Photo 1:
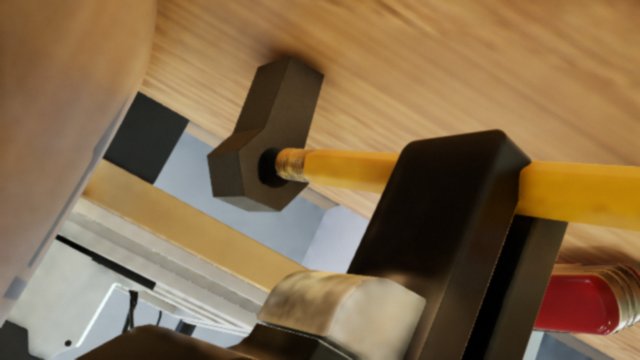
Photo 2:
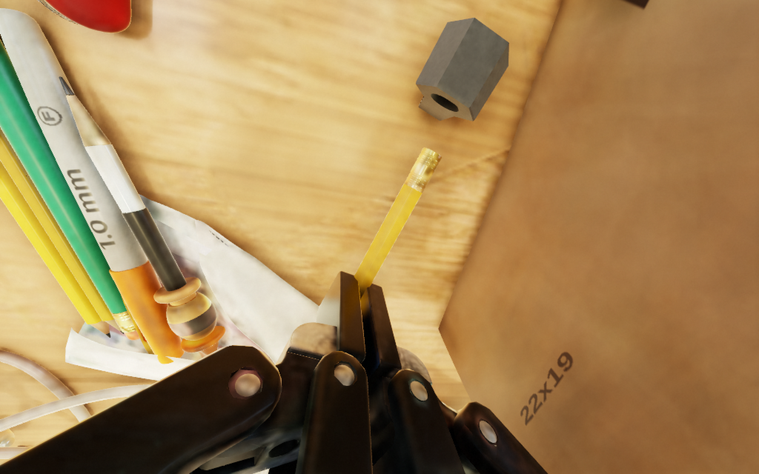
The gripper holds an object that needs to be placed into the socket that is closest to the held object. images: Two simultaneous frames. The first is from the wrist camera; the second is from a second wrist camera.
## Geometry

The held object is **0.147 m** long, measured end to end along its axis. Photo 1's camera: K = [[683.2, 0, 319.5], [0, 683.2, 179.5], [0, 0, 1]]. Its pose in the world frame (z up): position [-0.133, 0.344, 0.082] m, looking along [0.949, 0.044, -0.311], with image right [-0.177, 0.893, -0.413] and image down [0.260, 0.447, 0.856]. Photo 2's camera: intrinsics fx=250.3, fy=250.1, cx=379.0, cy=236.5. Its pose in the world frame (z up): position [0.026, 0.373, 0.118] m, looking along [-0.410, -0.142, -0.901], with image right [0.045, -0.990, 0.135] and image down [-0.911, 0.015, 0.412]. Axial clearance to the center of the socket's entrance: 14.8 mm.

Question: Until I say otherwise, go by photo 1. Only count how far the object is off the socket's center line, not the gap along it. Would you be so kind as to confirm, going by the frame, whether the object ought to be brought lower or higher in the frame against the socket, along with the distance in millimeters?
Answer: Lower, 0.7 mm
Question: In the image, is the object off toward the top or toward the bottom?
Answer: Top
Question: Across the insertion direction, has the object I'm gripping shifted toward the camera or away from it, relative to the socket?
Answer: It has shifted toward the camera.
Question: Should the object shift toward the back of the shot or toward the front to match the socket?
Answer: Toward the back
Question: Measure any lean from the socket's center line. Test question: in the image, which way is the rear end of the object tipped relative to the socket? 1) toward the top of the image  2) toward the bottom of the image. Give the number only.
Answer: 2
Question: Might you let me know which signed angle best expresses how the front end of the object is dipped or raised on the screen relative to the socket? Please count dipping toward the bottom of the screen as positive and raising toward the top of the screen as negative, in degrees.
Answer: -5.3°
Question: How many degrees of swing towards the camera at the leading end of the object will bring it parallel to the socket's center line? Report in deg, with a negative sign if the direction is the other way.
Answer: 3.8
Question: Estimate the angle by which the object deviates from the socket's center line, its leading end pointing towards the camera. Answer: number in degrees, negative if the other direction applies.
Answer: -3.8
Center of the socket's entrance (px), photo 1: [274, 168]
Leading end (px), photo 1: [288, 164]
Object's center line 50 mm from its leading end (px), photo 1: [427, 178]
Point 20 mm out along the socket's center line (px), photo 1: [318, 164]
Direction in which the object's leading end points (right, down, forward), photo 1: [-0.51, -0.07, 0.86]
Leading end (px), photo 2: [433, 152]
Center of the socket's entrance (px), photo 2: [445, 103]
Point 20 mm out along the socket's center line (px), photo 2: [412, 159]
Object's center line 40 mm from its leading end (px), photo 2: [377, 253]
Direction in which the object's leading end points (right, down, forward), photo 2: [0.47, -0.86, -0.20]
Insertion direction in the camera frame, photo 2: [0.48, -0.82, -0.30]
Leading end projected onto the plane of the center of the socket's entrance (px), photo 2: [458, 110]
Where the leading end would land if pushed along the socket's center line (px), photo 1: [257, 167]
